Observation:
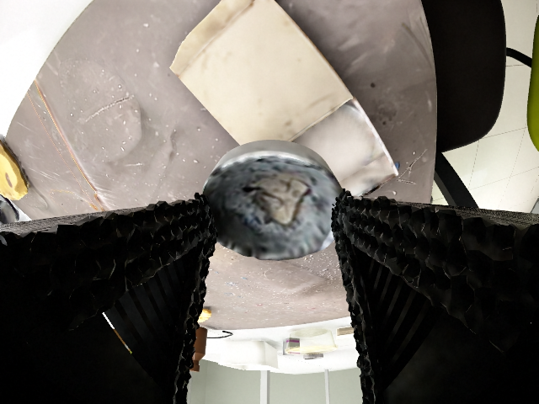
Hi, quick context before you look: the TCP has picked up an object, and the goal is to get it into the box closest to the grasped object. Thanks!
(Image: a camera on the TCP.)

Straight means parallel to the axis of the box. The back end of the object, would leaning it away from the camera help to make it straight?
Yes
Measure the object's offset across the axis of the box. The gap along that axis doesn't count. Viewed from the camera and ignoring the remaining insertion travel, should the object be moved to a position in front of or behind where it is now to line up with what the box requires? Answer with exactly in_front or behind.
behind
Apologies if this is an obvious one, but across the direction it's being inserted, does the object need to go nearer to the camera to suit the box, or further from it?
further
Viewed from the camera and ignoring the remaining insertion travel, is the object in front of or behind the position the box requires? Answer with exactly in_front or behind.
in_front
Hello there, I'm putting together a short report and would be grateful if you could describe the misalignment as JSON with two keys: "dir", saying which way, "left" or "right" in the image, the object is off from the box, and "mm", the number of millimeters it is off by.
{"dir": "left", "mm": 26.7}
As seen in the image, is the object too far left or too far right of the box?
Too far left
